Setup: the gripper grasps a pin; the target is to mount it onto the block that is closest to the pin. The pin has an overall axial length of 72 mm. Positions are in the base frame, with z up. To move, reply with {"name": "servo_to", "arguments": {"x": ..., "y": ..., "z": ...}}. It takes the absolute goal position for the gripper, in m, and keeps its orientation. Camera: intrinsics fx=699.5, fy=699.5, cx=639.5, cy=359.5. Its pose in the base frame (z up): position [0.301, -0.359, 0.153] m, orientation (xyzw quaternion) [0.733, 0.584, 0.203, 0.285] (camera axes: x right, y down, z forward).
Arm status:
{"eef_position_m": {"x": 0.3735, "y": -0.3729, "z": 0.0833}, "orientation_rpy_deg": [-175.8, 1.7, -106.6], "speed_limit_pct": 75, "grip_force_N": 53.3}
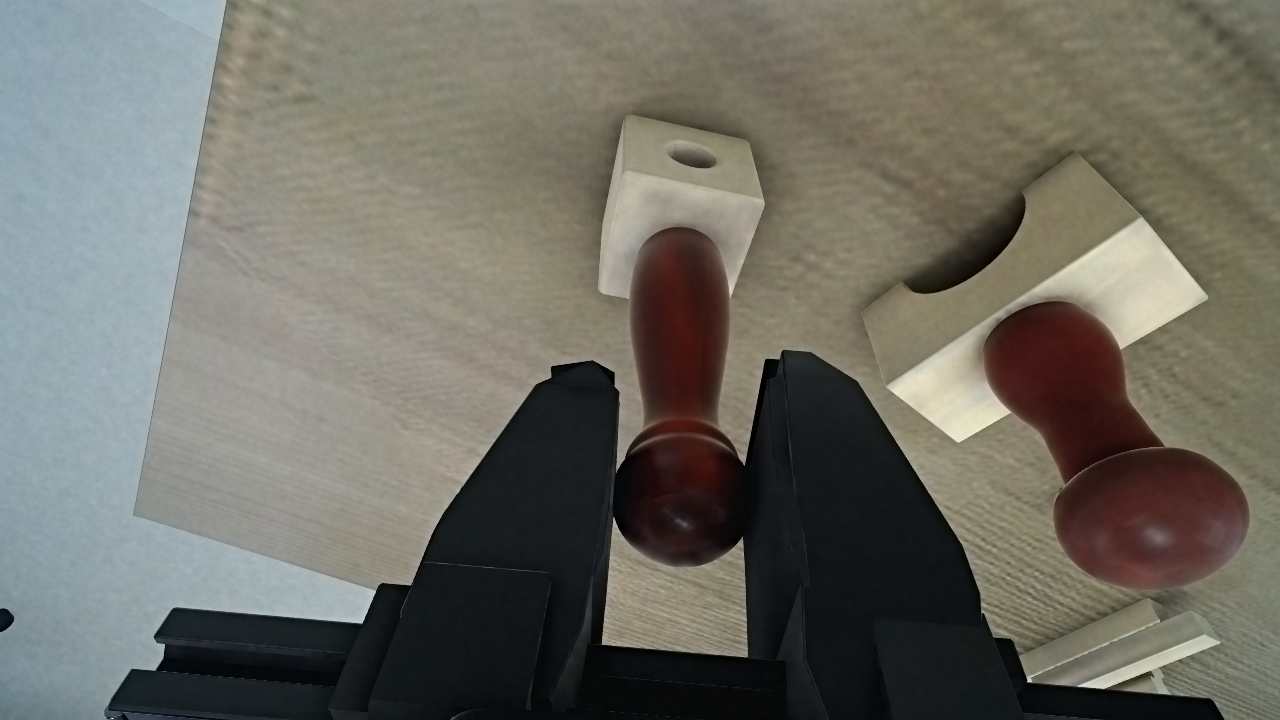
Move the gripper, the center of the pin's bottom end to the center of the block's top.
{"name": "servo_to", "arguments": {"x": 0.3714, "y": -0.3728, "z": 0.0816}}
